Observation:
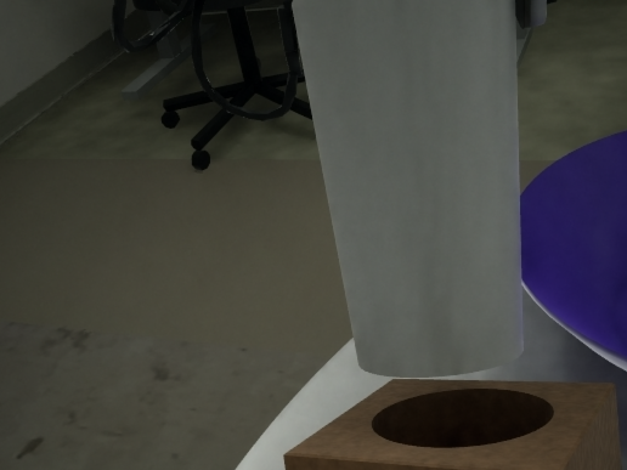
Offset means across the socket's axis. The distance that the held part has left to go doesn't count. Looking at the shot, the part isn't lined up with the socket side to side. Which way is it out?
Left

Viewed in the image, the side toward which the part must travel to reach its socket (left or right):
Right
